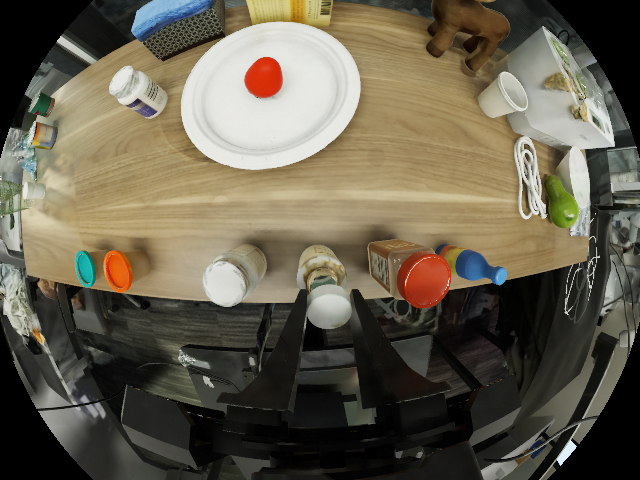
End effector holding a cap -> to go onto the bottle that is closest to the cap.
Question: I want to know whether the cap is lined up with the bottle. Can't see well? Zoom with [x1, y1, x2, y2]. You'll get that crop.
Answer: [300, 240, 400, 340]
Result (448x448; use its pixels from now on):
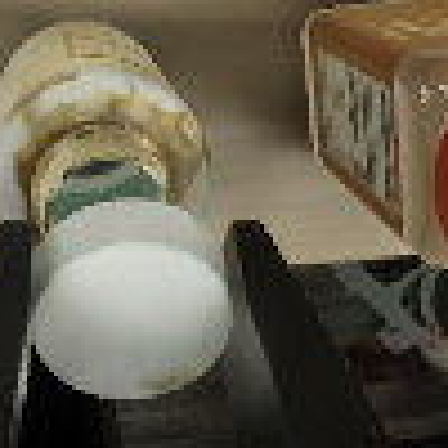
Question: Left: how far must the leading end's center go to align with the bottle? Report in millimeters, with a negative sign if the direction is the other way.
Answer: 0.3
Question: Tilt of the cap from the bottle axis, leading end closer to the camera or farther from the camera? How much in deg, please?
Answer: 13.5° closer
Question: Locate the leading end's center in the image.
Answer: (126, 280)
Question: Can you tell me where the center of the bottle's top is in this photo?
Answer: (109, 217)
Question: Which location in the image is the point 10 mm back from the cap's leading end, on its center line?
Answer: (132, 324)
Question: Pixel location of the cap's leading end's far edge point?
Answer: (146, 352)
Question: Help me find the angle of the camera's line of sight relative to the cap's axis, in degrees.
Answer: 36.2
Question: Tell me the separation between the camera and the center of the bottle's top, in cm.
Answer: 16.8 cm
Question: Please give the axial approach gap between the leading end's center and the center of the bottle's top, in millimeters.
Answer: 28.0
